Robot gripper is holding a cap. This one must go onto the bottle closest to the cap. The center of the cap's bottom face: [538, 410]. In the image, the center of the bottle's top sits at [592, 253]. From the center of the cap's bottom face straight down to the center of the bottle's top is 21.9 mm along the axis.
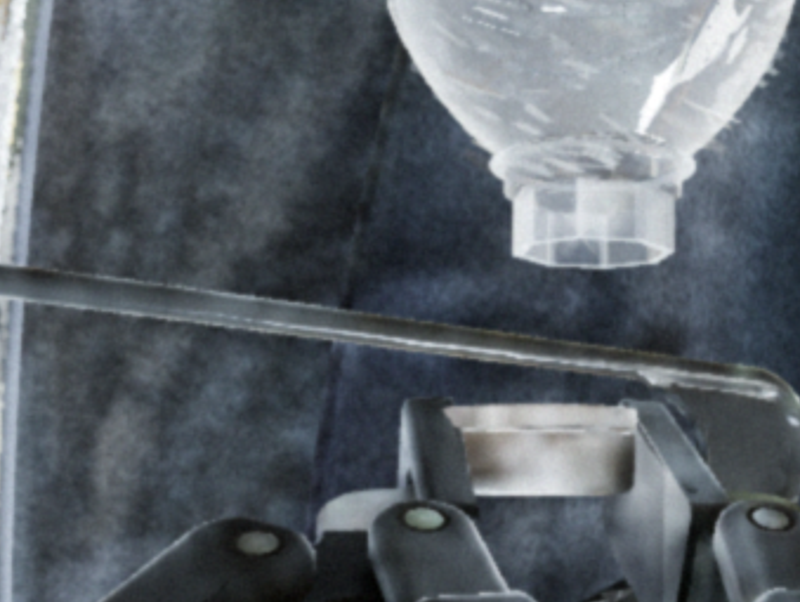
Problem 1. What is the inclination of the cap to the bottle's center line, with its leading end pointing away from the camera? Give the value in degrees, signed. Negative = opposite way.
0
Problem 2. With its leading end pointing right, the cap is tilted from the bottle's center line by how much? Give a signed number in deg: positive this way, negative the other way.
-1
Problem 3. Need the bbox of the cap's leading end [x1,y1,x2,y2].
[439, 404, 636, 415]
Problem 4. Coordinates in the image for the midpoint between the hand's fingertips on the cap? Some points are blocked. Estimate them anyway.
[527, 459]
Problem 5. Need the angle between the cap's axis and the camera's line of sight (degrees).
87 degrees
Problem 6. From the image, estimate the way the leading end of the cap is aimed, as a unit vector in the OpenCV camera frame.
[0.01, -0.99, 0.10]
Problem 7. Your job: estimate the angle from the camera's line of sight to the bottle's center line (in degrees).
79 degrees
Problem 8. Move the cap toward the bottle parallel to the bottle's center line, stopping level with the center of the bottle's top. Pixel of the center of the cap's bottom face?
[540, 259]
